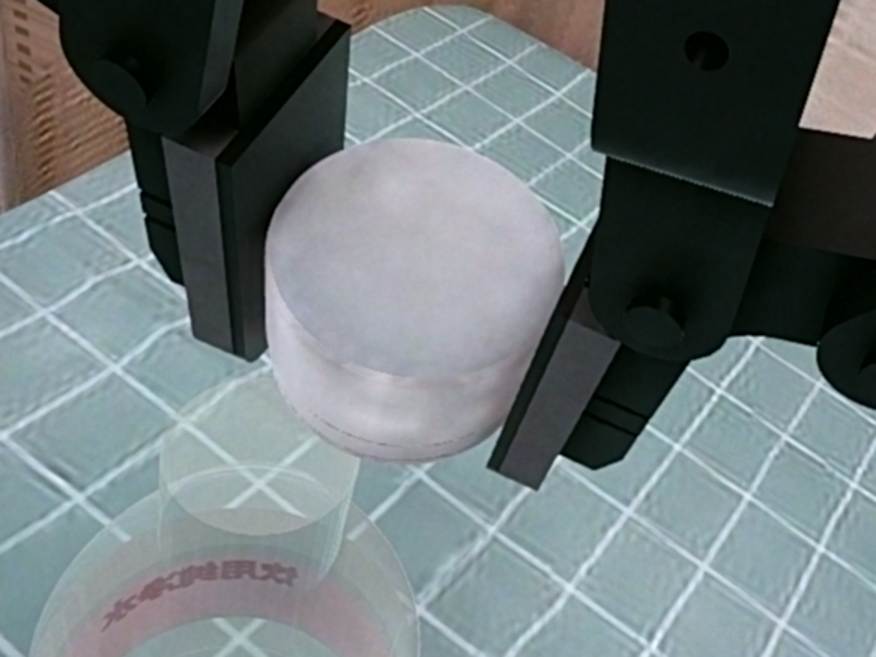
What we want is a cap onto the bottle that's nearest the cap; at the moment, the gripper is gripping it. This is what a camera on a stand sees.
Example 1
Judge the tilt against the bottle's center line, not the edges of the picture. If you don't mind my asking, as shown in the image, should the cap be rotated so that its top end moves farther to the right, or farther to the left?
Its top end should move 3° farther to the right.

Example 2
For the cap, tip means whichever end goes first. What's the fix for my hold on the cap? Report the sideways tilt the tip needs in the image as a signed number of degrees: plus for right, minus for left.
-3°

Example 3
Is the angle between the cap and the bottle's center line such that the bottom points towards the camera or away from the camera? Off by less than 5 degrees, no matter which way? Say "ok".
away

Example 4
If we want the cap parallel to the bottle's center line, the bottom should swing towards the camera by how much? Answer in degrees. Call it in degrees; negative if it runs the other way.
13

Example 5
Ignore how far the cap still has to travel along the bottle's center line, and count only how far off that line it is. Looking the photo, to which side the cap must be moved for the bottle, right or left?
Left

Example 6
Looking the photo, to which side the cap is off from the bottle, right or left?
Right

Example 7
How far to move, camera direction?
2 mm away from the camera.

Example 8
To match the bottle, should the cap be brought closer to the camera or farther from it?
Farther

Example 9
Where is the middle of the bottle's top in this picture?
(263, 451)

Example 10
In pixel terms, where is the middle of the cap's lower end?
(405, 345)

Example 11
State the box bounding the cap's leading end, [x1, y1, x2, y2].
[270, 240, 529, 465]

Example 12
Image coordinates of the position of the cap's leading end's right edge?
(530, 364)

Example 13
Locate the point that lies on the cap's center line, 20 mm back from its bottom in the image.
(421, 252)

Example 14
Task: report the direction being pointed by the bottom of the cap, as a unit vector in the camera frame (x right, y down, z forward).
[-0.25, 0.53, 0.81]

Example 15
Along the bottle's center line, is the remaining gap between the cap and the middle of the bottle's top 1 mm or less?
no

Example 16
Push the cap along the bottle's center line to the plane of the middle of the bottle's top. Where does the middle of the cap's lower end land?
(368, 481)

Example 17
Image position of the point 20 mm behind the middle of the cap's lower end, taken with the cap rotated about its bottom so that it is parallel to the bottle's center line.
(437, 224)
